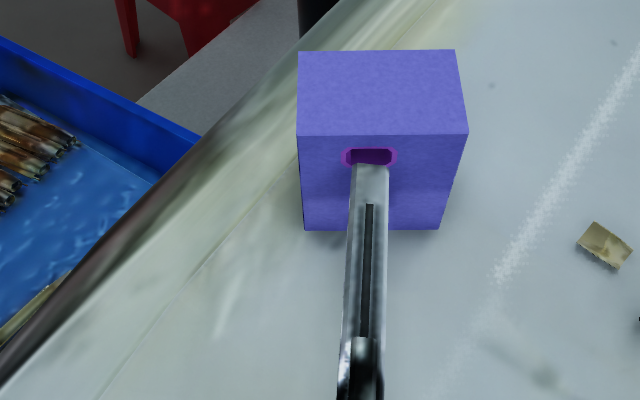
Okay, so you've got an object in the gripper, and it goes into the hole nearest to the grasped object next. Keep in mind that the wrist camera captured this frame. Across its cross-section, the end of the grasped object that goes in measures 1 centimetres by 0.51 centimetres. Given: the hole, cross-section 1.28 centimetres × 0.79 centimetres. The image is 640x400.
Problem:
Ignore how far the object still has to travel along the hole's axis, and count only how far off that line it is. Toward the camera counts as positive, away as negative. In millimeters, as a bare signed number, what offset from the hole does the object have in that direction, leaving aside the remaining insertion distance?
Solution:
1.6
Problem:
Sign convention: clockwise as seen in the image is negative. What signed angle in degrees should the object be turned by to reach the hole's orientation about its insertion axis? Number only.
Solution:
4.7
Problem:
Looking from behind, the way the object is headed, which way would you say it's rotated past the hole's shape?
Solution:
Clockwise.
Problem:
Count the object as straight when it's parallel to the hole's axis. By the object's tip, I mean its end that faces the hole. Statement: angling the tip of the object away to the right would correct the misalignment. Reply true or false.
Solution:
false
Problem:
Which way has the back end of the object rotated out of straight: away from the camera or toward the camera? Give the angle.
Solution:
Toward the camera, 3.8°
